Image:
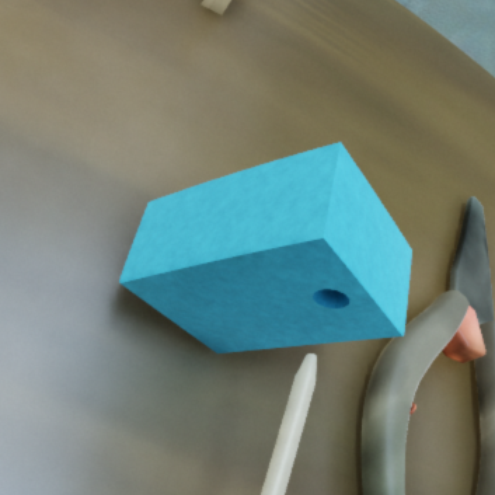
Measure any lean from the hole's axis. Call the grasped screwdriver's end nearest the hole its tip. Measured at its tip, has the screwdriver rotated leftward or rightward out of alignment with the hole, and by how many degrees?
Rightward, 5°

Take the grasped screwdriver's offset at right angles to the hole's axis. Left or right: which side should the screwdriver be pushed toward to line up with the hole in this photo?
right

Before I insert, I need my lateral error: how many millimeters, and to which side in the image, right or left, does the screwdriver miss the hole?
2.1 mm, left

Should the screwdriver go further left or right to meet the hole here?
right

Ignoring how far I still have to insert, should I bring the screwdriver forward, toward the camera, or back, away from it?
I should bring it back.

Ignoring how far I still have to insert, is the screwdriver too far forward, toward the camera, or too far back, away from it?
It's too far forward.

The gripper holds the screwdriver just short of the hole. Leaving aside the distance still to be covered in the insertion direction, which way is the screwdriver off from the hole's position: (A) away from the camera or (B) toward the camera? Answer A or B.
B
